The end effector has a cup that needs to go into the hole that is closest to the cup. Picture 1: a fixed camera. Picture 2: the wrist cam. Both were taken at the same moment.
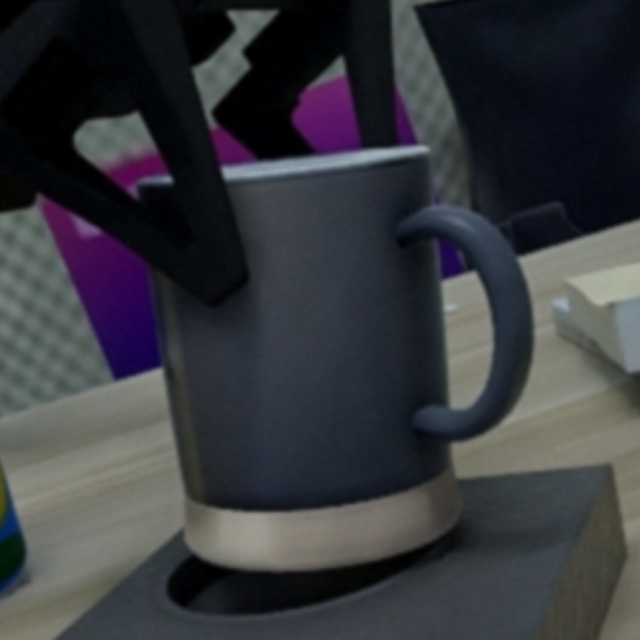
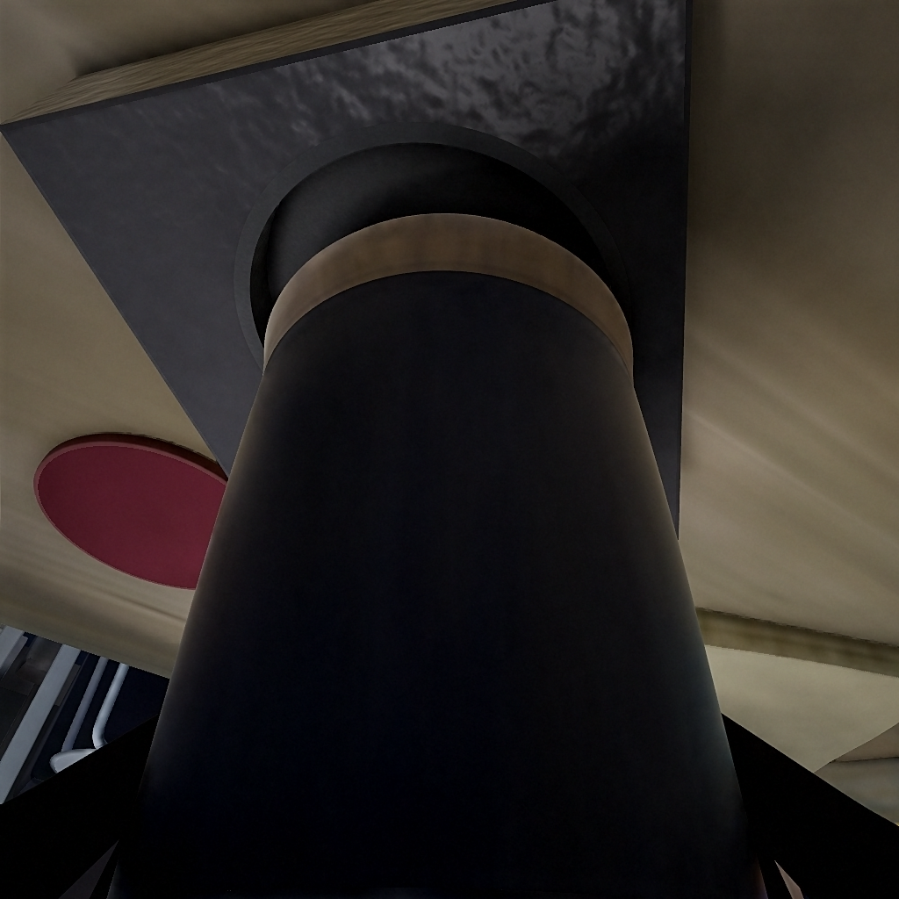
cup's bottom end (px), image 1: (323, 527)
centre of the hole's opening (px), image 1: (302, 554)
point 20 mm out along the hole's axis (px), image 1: (287, 492)
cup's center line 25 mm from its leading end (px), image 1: (313, 446)
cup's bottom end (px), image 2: (448, 374)
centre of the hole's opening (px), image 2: (429, 333)
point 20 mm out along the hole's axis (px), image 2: (418, 388)
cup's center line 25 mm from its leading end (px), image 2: (446, 457)
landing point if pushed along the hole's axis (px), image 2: (451, 356)
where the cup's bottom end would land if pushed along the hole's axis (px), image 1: (328, 547)

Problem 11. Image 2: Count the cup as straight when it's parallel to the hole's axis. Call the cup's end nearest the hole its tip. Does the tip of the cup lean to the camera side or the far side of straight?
It leans to the camera side, by 4°.

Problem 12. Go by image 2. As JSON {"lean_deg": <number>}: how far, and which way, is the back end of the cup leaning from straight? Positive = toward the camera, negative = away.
{"lean_deg": -4}

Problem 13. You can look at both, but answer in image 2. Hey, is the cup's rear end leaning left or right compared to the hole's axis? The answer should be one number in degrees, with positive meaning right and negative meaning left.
+5

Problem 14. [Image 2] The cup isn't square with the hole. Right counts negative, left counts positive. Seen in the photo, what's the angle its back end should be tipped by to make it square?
5°

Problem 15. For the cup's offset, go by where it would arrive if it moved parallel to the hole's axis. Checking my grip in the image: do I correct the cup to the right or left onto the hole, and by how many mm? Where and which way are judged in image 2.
Left, 5.9 mm

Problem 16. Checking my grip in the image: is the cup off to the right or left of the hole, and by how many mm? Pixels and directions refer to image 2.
Right, 5.9 mm

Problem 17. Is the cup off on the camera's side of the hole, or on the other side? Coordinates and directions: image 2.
the other side
